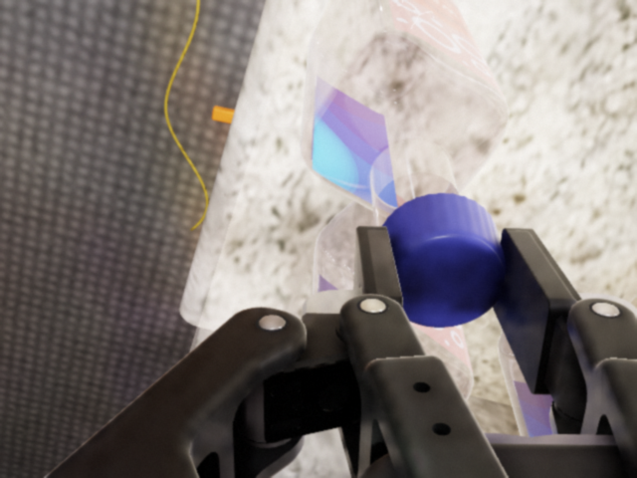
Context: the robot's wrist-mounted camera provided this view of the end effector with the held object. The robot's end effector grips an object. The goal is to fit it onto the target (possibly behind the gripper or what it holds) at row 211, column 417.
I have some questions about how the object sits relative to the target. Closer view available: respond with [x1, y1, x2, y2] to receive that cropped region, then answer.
[300, 90, 520, 310]
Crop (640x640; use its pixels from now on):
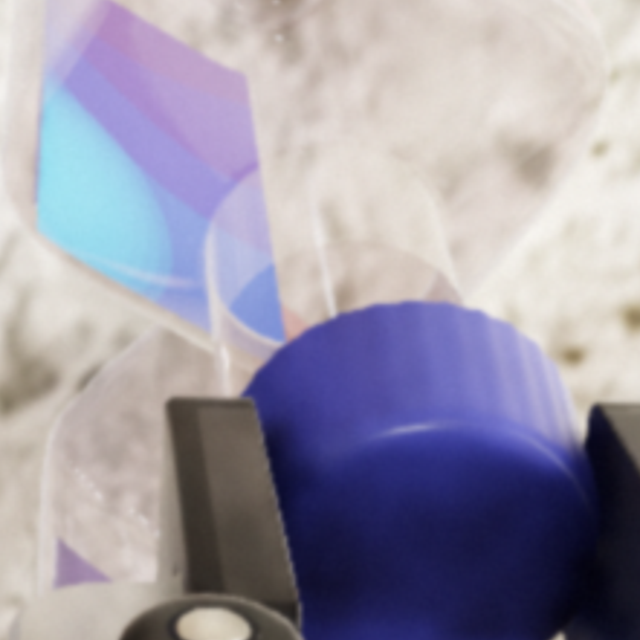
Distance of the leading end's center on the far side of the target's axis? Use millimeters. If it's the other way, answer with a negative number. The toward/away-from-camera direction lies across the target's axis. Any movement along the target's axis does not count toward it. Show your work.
Leading end at (399, 447), target at (343, 354)
Gap along the axis ≈ 23.8 mm
Pushed straight on, it lands at (369, 310)
Its miss has a component of 37.1 px to the near side
Scale that way ≈ 8.53 px/mm
Offset = 37.1 / 8.53 = 4.3 mm
Answer: -4.3
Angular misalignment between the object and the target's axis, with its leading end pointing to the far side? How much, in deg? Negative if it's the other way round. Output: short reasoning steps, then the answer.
If it were straight, the object would be seen about 35° from end-on
It's seen about 37° from end-on
Its rear end leans 37 - 35 = 2° to the far side, so its leading end points to the near side
Answer: -2
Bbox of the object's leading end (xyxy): [226, 301, 575, 580]
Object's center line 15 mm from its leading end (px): (421, 554)
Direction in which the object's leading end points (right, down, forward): [0.01, -0.59, 0.81]
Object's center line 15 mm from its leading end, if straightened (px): (421, 550)
